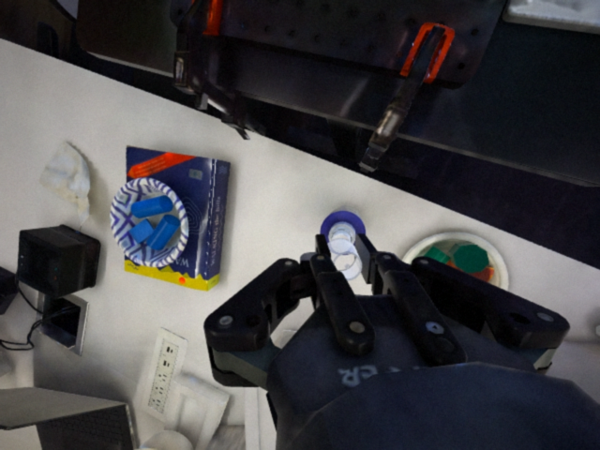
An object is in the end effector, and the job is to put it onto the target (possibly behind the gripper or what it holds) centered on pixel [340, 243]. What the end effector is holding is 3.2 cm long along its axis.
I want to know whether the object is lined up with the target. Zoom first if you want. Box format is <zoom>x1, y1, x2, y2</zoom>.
<zoom>290, 200, 390, 300</zoom>
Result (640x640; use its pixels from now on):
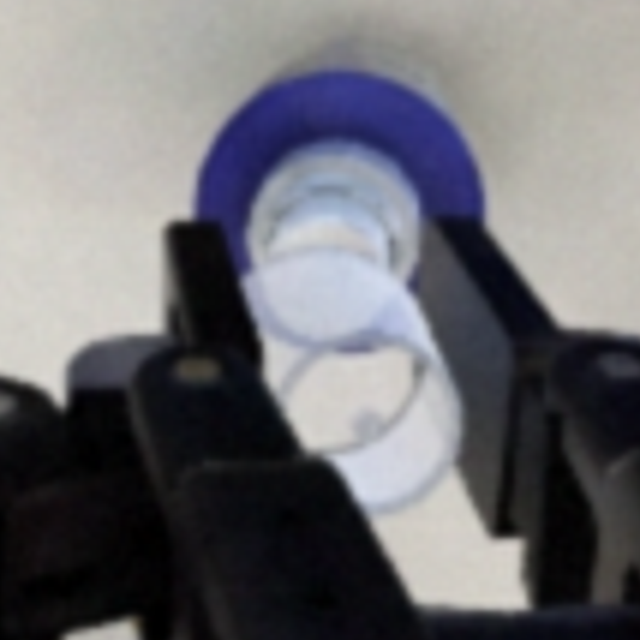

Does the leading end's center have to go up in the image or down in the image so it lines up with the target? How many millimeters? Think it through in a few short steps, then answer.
Leading end at [318, 351], target at [324, 279]
Gap along the axis ≈ 27.4 mm
Pushed straight on, it lands at [327, 298]
Its miss has a component of 19.3 px down in the image
Scale that way ≈ 7.04 px/mm
Offset = 19.3 / 7.04 = 2.7 mm
=> 2.7 mm up

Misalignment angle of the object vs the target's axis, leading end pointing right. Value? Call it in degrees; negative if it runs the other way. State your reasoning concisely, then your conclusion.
Leading end at [318, 351]
30 mm back along its center line: [364, 421]
If it were straight, that would be at [305, 430]
The difference has a component of 58.9 px right
At about 10.23 px/mm, that's 58.9 / 10.23 = 5.8 mm
Its back end leans asin(5.8 / 30) = 11° that way, so its leading end points left
=> -11

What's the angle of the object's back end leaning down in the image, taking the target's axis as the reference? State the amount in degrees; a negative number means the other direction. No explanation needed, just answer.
-2

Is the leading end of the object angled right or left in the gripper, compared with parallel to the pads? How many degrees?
2° right
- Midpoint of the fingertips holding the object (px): [313, 287]
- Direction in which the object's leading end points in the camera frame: [0.02, -0.10, 0.99]
